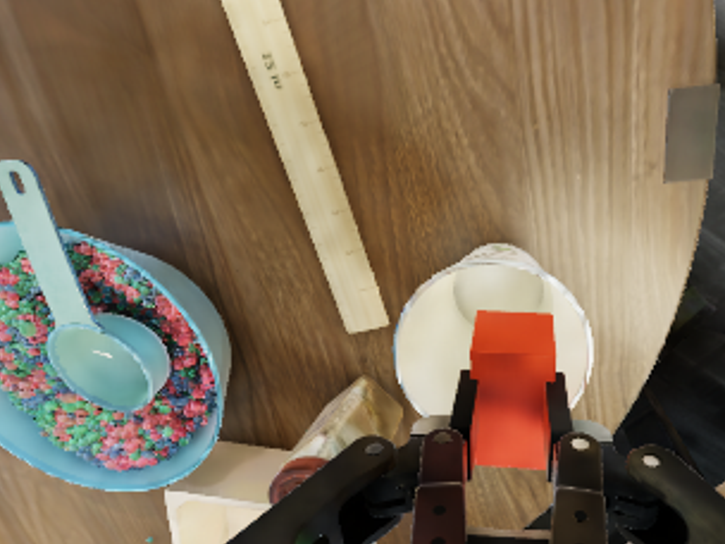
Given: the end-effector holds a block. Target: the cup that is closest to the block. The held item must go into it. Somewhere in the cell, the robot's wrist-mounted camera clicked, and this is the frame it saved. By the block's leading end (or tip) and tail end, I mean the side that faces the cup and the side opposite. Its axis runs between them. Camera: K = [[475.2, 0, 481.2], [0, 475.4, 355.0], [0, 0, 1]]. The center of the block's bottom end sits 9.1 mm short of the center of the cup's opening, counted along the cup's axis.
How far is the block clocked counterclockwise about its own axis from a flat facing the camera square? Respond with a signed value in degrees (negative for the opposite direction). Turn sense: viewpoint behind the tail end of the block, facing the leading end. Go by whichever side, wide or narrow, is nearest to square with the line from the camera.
1
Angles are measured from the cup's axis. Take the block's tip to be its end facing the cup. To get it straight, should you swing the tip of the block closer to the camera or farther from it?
farther
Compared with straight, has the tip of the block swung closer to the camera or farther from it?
closer
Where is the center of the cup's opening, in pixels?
x=492, y=358
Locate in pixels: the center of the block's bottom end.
x=513, y=369
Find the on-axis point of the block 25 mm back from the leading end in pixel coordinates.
x=512, y=409
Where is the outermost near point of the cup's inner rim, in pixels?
x=495, y=264
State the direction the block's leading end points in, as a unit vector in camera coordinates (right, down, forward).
[0.07, -0.57, 0.82]
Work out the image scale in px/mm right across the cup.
2.3
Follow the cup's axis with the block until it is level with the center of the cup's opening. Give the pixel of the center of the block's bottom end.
x=513, y=360
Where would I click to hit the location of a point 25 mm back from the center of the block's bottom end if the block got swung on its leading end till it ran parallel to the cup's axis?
x=513, y=398
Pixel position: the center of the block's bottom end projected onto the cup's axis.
x=491, y=367
